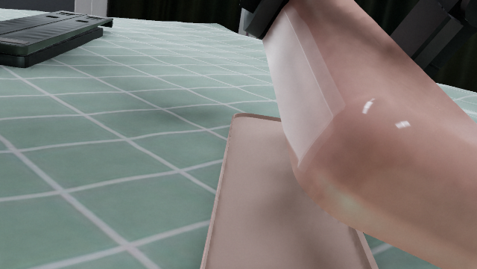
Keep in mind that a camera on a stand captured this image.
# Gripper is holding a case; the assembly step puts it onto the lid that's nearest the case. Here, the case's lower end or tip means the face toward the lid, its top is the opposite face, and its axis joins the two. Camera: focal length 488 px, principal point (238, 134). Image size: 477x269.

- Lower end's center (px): (313, 62)
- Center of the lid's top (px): (285, 182)
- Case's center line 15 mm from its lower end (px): (338, 25)
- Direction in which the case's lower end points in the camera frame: [-0.50, 0.77, 0.40]
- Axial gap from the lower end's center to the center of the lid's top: 44.8 mm
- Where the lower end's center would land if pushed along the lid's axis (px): (290, 180)
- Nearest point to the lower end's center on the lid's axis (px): (308, 62)
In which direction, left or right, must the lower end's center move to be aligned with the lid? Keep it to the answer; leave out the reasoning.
Left
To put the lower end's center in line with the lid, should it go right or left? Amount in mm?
1.7 mm left
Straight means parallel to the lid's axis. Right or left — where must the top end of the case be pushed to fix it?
It must be pushed to the left.
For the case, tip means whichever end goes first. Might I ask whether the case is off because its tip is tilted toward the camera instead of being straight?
No
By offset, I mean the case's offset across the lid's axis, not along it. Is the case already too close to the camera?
No
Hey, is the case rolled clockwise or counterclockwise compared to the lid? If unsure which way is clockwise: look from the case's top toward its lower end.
Counterclockwise
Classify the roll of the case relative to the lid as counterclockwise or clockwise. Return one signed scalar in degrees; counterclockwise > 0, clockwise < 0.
8
